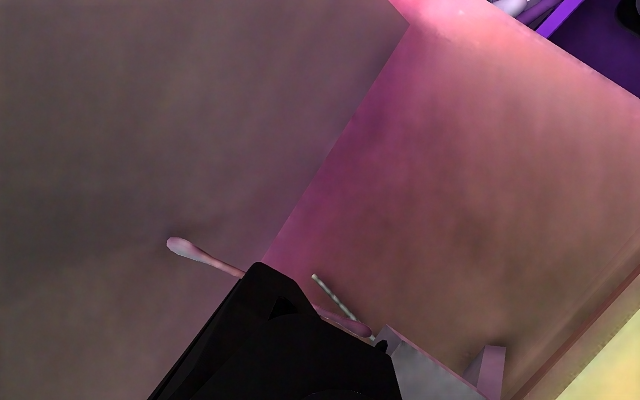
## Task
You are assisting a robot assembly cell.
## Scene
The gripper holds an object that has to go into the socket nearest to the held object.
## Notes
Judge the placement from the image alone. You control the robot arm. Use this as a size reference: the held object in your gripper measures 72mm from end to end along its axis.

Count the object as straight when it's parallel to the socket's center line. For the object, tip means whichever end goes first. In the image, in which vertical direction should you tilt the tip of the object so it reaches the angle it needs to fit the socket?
Down
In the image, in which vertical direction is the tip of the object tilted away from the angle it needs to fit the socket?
Up
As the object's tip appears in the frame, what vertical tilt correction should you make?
Tip tilted down
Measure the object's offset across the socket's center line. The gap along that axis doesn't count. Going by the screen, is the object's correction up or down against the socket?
The correction is down on the screen.
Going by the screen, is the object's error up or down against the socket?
The error is up on the screen.
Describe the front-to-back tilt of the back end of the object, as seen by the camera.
Leaning toward the camera
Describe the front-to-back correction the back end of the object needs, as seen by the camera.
Leaning away from the camera
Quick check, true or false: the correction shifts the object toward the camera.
True
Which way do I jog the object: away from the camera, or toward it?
toward
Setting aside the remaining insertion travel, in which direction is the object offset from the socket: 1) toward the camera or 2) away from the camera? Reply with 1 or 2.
2
